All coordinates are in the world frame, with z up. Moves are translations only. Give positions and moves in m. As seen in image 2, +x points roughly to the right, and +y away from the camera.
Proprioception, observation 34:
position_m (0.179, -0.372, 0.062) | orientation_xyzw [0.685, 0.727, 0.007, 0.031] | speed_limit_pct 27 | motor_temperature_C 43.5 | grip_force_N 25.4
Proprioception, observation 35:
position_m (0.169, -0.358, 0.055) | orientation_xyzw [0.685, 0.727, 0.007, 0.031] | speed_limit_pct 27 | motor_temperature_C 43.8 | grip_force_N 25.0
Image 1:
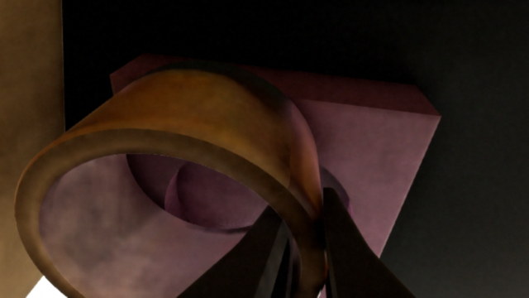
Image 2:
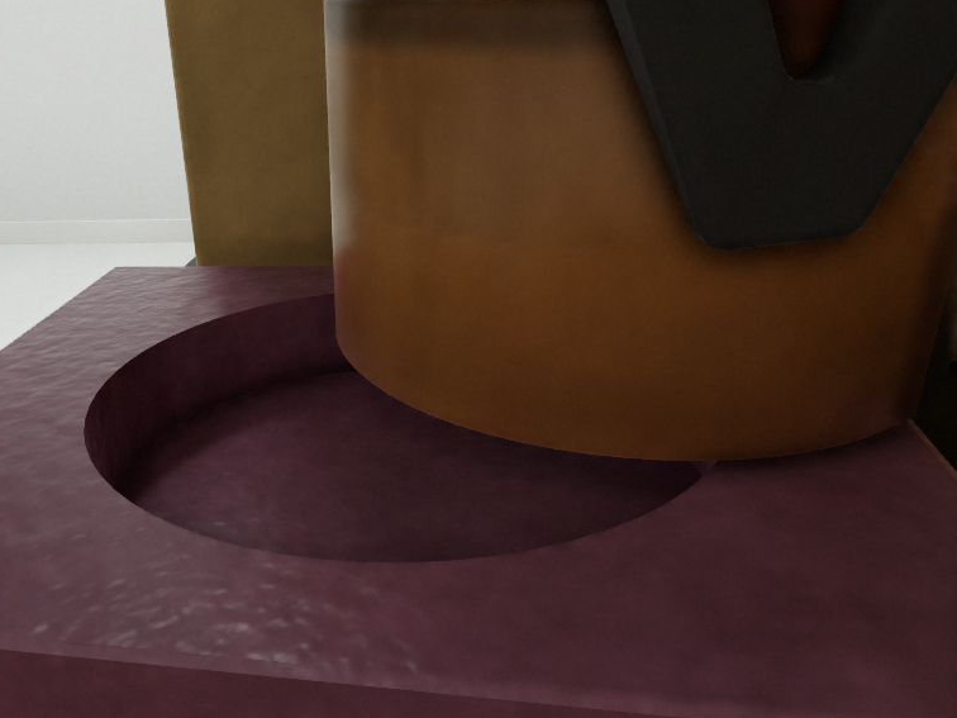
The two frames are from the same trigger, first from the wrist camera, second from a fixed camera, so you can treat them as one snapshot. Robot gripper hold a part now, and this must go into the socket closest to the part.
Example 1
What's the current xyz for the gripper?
(0.169, -0.358, 0.055)

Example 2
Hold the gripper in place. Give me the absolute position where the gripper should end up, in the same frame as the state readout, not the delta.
(0.169, -0.358, 0.055)
